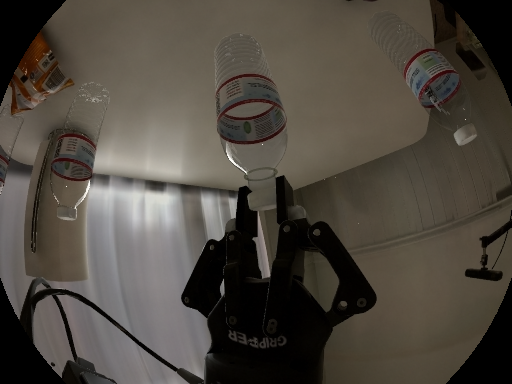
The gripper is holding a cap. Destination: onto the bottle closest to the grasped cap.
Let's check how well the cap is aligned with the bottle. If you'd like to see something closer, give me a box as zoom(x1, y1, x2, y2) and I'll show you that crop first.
zoom(220, 150, 320, 250)
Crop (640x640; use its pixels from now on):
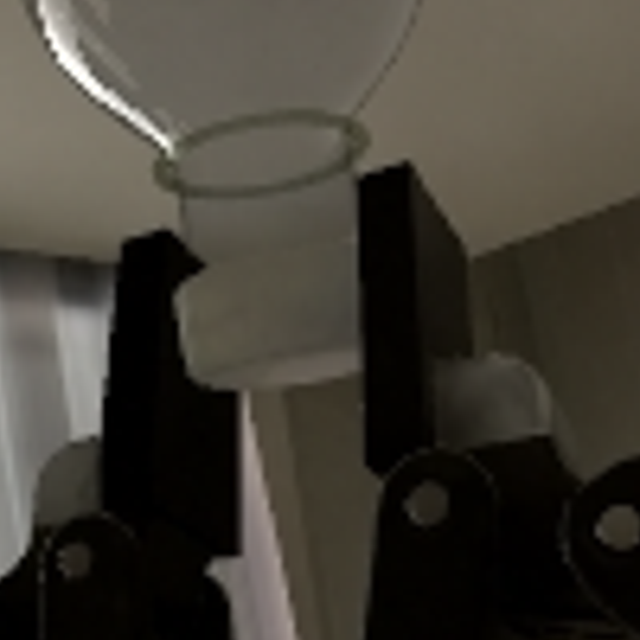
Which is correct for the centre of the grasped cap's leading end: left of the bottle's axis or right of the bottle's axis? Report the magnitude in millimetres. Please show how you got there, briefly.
Leading end at (286, 277), bottle at (275, 236)
Gap along the axis ≈ 4.6 mm
Pushed straight on, it lands at (280, 242)
Its miss has a component of 4.2 px right
Scale that way ≈ 7.99 px/mm
Offset = 4.2 / 7.99 = 0.5 mm
So: 0.5 mm right
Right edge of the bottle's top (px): (365, 221)
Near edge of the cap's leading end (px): (281, 248)
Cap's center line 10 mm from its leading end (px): (299, 355)
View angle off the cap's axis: 76°
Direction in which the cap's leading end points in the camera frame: [-0.15, -0.96, 0.25]
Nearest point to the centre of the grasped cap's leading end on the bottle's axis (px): (281, 272)
